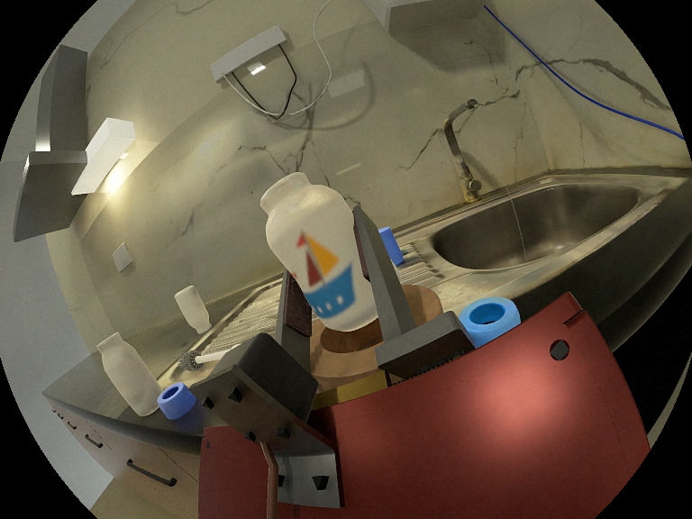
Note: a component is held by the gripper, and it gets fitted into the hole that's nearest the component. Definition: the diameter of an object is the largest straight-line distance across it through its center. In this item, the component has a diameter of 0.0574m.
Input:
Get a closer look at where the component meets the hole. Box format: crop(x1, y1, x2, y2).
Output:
crop(180, 120, 490, 430)
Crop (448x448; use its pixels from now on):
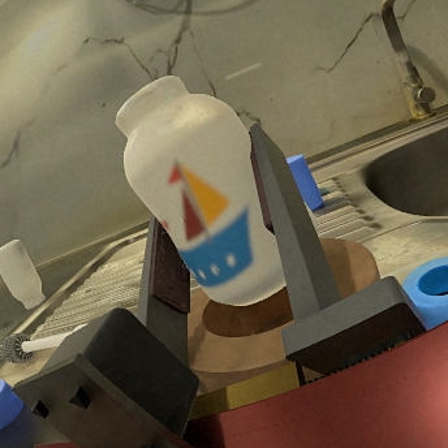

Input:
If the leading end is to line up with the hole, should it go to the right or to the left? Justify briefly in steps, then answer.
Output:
Leading end at (275, 274), hole at (265, 292)
Gap along the axis ≈ 4.4 mm
Pushed straight in, it lands at (279, 282)
Its miss has a component of 16.0 px to the right
Scale that way ≈ 2.27 px/mm
Offset = 16.0 / 2.27 = 7.0 mm
So: left

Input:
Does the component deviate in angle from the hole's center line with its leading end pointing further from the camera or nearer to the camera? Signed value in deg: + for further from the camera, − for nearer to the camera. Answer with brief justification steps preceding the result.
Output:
If it were straight, the component would be seen about 66° from end-on
It's seen about 71° from end-on
Its tail end leans 71 - 66 = 5° further from the camera, so its leading end points nearer to the camera
So: -5

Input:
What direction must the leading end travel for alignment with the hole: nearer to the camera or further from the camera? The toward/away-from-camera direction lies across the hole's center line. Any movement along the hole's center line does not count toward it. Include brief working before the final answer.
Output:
Leading end at (275, 274), hole at (265, 292)
Gap along the axis ≈ 4.4 mm
Pushed straight in, it lands at (279, 282)
Its miss has a component of 3.6 px further from the camera
Scale that way ≈ 0.99 px/mm
Offset = 3.6 / 0.99 = 3.6 mm
So: nearer

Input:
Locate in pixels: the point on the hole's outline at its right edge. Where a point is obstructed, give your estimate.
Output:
(329, 263)

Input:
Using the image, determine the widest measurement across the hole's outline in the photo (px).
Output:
141

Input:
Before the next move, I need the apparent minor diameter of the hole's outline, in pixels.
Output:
63

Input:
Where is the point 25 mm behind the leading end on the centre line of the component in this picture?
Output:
(242, 229)

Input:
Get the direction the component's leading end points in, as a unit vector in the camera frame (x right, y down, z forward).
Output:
[0.59, 0.80, 0.12]

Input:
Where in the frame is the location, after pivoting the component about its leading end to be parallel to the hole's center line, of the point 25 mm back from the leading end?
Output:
(254, 224)
